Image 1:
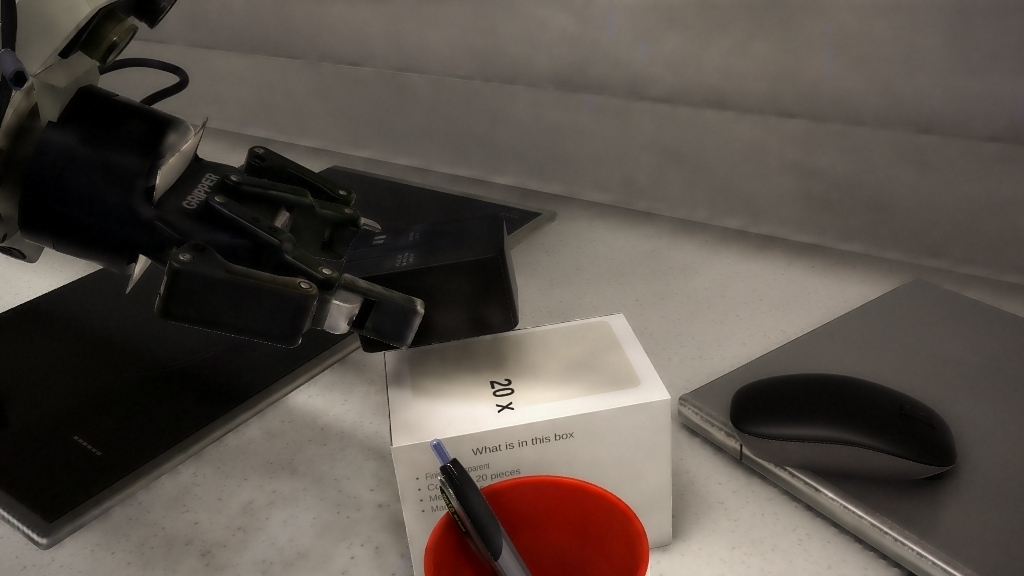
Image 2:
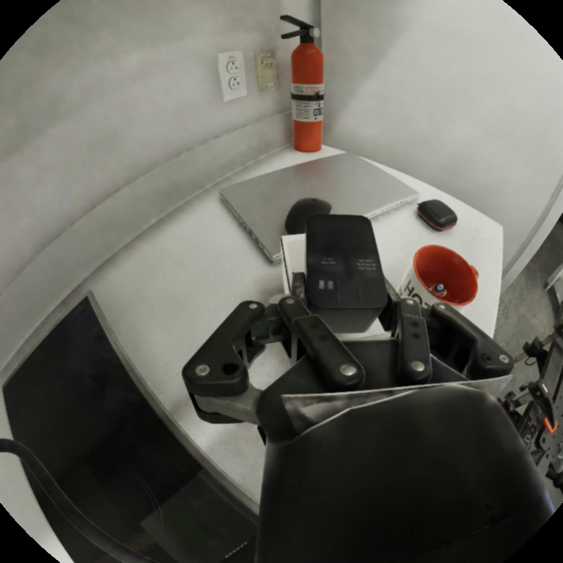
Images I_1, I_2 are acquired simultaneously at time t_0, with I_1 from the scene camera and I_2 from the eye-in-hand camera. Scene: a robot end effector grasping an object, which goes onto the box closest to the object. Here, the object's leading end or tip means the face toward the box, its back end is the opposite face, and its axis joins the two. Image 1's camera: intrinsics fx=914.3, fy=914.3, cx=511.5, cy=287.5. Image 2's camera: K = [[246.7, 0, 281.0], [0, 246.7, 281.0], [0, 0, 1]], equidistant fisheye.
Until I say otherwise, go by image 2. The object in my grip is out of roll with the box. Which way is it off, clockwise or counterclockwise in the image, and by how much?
Clockwise, by 10°.
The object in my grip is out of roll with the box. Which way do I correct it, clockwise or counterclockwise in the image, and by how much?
Counterclockwise, by 10°.
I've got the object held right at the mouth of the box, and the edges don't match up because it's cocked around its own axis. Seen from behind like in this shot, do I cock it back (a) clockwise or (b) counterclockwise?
b
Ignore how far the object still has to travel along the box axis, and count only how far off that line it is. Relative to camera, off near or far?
Near
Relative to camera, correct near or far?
Far
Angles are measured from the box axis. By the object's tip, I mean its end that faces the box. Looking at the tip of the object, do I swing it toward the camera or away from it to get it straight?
Toward
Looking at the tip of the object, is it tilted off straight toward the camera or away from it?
Away
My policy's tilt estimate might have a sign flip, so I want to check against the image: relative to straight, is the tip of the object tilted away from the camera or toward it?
The tip is tilted away from the camera.
